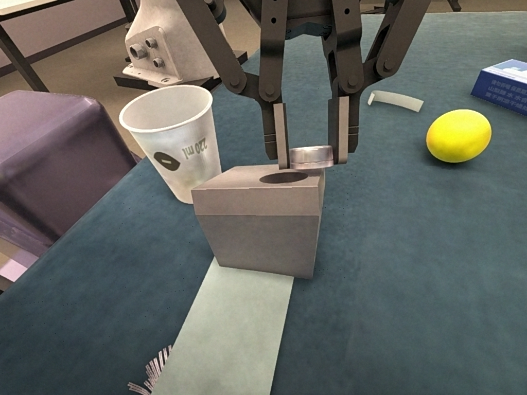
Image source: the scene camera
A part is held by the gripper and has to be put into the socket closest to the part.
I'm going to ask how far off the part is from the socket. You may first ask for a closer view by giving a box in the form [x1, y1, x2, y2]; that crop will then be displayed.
[220, 70, 390, 240]
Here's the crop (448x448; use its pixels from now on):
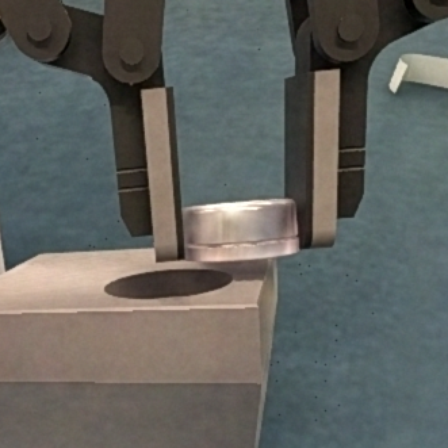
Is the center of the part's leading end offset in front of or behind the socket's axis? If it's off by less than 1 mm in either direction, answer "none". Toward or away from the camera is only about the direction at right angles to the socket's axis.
Behind
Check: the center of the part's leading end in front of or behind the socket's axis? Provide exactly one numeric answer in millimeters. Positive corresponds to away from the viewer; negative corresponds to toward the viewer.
5.7
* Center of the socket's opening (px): (167, 282)
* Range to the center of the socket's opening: 15.7 cm
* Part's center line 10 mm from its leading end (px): (236, 212)
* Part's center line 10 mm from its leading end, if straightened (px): (236, 213)
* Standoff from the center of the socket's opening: 4.2 mm
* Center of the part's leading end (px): (238, 255)
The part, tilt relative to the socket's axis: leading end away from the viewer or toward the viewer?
Toward
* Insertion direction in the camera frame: [0.10, 0.95, 0.29]
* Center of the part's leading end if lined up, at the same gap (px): (166, 265)
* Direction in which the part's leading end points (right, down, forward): [0.09, 0.98, 0.19]
